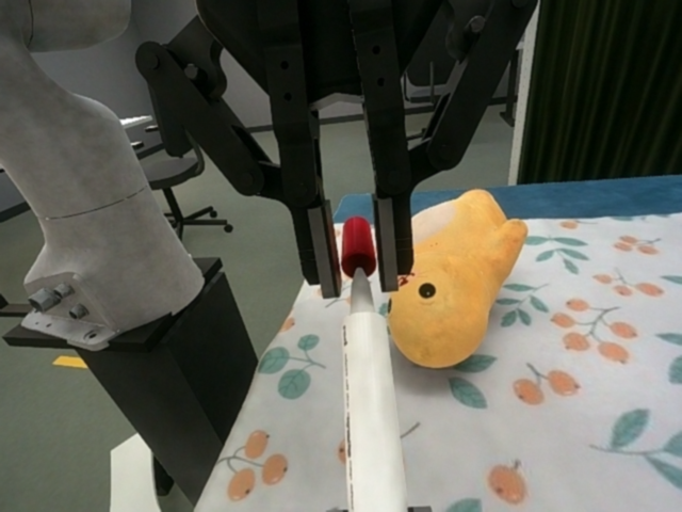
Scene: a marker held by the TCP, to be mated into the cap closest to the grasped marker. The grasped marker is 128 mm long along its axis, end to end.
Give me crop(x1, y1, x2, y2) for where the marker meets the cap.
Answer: crop(320, 220, 430, 330)
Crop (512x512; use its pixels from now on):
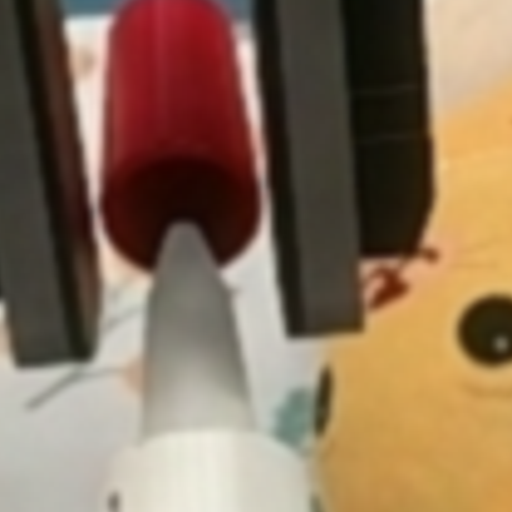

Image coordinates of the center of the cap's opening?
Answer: (181, 217)

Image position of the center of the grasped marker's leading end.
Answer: (183, 230)

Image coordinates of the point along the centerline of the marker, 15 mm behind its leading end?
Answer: (193, 366)

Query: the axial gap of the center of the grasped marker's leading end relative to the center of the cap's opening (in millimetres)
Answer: 3.0 mm

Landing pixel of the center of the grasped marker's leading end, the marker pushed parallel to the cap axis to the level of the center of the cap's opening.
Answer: (182, 213)

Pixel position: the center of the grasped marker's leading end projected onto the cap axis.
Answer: (182, 234)

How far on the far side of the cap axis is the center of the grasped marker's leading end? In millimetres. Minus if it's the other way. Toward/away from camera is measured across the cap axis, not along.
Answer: -0.5

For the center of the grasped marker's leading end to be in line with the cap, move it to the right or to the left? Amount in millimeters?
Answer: left, 0.1 mm

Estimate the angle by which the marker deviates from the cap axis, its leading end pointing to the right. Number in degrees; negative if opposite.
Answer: -1

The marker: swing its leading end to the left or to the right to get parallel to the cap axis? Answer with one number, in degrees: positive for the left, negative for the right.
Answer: -1

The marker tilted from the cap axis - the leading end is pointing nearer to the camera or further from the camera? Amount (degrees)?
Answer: nearer, 21 deg
